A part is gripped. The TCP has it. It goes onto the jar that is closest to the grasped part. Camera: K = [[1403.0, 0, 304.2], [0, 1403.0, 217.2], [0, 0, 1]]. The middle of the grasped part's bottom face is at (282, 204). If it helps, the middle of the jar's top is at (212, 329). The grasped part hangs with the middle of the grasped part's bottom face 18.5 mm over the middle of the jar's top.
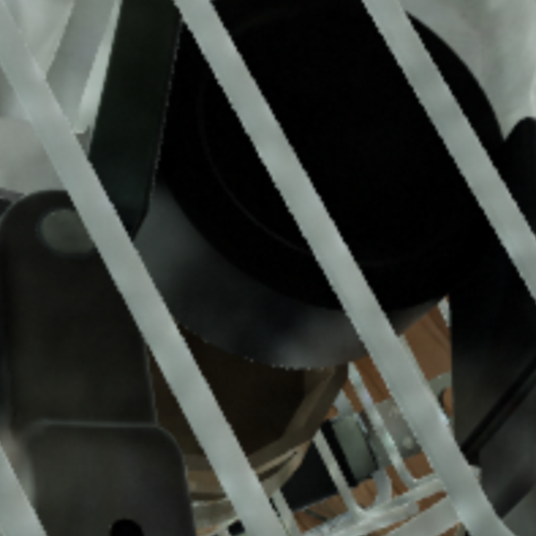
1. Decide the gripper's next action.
Tilt the part's rear end 5° left and 6° toward the bottom of the picture, pivoting on its lower end. Shift the part 0.0046 m left and 0.0113 m toward the bottom of the picture. Then slide it straight on.
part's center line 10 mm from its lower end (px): (310, 166)
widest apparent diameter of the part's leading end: 353 px
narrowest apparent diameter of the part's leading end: 292 px
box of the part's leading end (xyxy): [108, 55, 443, 368]
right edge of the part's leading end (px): (442, 228)
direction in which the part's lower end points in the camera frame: [-0.35, 0.44, 0.82]
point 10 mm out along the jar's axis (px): (229, 306)
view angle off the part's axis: 34°
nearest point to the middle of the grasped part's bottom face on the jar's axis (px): (245, 286)
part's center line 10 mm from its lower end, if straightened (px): (303, 174)
